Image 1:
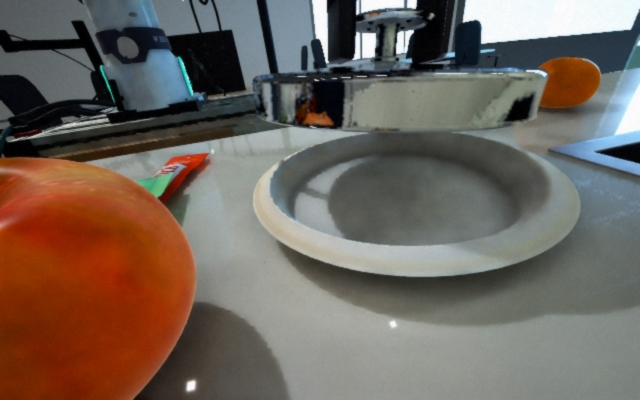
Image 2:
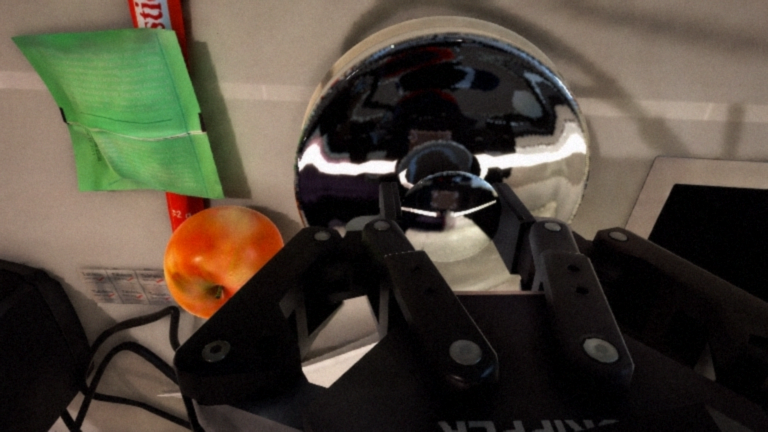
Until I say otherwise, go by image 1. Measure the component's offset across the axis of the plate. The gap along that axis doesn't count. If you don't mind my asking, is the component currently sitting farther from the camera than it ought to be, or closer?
farther

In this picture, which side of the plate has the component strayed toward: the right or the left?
It has strayed toward the left.

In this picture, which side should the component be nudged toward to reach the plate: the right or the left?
It should be nudged toward the right.

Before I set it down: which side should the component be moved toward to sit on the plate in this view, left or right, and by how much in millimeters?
Right, 7.0 millimeters

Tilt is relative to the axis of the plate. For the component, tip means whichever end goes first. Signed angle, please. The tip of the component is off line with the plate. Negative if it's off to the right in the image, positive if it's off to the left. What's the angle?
4°

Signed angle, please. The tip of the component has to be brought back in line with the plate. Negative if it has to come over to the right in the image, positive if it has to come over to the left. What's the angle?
-4°

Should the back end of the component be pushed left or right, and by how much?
Left, 4°

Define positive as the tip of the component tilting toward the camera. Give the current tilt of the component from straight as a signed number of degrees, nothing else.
5
